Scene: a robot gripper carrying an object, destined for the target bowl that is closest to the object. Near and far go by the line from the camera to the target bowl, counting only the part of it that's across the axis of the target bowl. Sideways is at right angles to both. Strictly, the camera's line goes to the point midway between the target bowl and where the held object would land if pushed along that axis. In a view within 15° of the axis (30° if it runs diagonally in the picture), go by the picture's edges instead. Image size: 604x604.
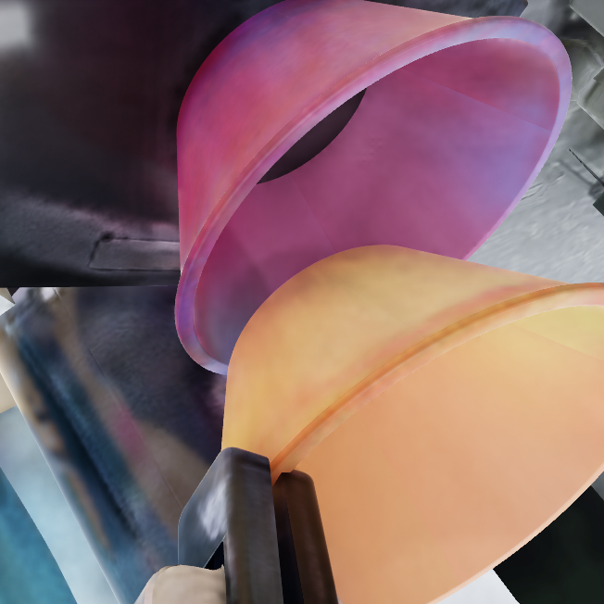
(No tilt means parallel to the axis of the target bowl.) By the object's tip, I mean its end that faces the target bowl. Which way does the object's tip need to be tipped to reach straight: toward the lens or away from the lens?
Toward the lens, by 14.6°.

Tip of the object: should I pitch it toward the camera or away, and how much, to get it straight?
Toward, 14.6°

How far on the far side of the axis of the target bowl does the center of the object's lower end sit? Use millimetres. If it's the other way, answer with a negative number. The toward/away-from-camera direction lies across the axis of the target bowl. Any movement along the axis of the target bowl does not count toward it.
8

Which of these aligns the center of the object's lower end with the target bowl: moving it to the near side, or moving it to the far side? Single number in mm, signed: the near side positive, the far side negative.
8
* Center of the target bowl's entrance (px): x=382, y=230
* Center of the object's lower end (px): x=333, y=338
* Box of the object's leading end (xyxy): [226, 242, 431, 421]
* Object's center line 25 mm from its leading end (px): x=381, y=403
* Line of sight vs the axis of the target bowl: 64.1°
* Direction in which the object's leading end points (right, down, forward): [-0.45, -0.66, 0.60]
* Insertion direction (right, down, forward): [-0.53, -0.76, 0.38]
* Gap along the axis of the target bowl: 13 mm
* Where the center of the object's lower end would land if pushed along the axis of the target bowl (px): x=308, y=304
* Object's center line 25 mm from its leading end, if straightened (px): x=386, y=411
